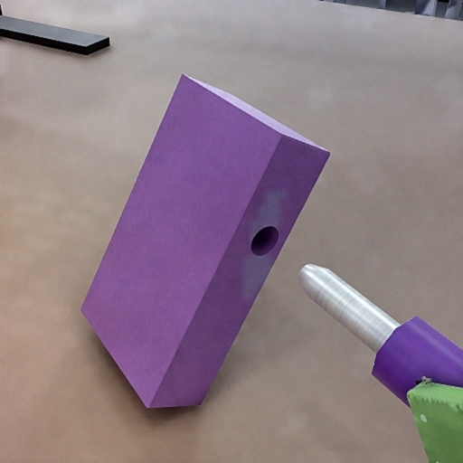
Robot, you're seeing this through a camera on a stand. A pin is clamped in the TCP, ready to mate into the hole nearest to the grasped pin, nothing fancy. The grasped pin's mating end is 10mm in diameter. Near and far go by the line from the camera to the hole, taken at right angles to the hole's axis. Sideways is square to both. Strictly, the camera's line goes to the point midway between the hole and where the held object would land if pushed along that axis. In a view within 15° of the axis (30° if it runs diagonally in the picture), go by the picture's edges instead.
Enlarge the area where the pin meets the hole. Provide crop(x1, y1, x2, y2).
crop(210, 160, 450, 400)
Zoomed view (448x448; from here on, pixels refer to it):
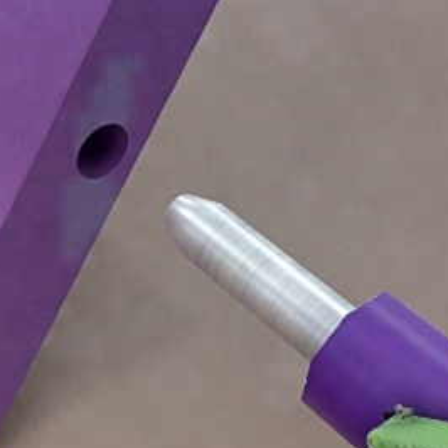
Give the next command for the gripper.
Tilt the pin's tail end 4.3 degrees to the near side, pivoting on its leading end. Move the pin 1 mm toward the bottom of the picture and 2 mm to the far side. Then push it straight in.
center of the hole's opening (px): (102, 151)
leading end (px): (177, 209)
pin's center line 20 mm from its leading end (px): (267, 282)
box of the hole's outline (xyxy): [76, 123, 128, 179]
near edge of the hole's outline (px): (86, 138)
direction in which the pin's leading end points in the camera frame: [-0.60, -0.50, 0.63]
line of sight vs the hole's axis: 49.6 degrees
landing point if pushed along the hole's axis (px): (98, 144)
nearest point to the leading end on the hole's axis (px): (180, 216)
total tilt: 4.3 degrees
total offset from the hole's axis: 2 mm
